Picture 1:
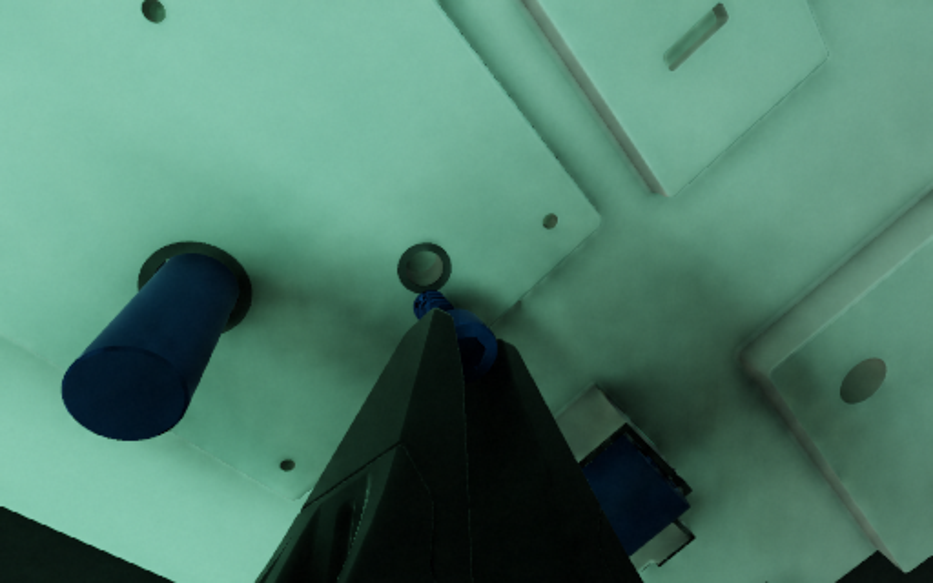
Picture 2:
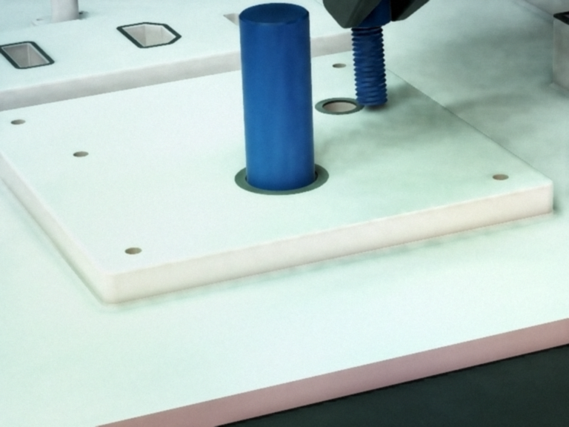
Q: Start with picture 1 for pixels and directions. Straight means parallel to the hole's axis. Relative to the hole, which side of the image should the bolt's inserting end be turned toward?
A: Right

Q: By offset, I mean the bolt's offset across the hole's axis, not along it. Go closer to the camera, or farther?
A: Closer.

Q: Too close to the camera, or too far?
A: Too far.

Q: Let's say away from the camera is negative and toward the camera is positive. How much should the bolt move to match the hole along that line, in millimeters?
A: +8.2 mm

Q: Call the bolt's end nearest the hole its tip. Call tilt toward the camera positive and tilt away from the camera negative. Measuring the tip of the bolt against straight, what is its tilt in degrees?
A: -2.3°
